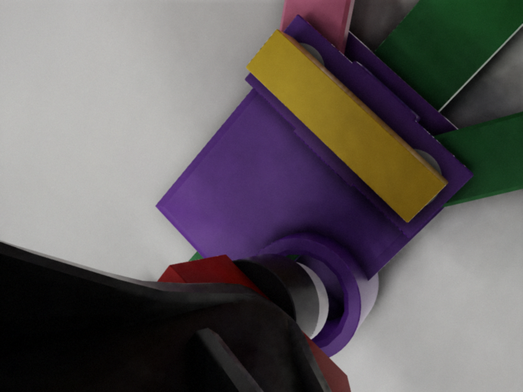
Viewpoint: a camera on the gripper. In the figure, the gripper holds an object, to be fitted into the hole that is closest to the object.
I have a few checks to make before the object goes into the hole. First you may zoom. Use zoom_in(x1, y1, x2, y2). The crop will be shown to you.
zoom_in(210, 162, 440, 392)
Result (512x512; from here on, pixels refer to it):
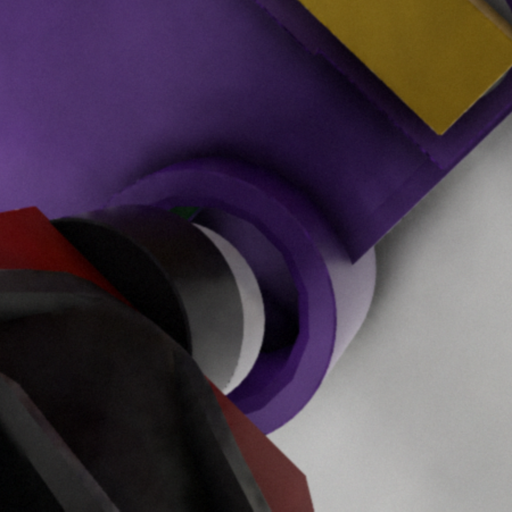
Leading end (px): (181, 310)
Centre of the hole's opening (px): (195, 309)
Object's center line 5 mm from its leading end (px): (165, 317)
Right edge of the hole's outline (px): (305, 320)
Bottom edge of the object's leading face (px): (178, 399)
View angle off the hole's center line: 22°
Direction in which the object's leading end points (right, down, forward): [0.40, 0.00, 0.92]
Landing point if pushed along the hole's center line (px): (203, 292)
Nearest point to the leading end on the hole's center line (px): (172, 328)
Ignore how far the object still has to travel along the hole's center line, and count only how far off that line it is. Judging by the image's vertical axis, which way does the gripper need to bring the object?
Down
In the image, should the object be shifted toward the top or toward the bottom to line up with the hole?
Toward the bottom
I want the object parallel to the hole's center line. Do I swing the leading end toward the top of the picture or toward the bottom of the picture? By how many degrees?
Up, 5°
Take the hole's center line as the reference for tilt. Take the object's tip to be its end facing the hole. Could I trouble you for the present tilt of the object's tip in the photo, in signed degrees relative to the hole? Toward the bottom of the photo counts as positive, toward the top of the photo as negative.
+5°
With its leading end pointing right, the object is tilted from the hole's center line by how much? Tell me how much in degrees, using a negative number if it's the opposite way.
3
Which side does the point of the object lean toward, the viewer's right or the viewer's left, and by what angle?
The viewer's right, 3°
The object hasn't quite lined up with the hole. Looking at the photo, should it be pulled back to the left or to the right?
It should be pulled back to the left.
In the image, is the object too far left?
No
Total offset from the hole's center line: 0.0024 m
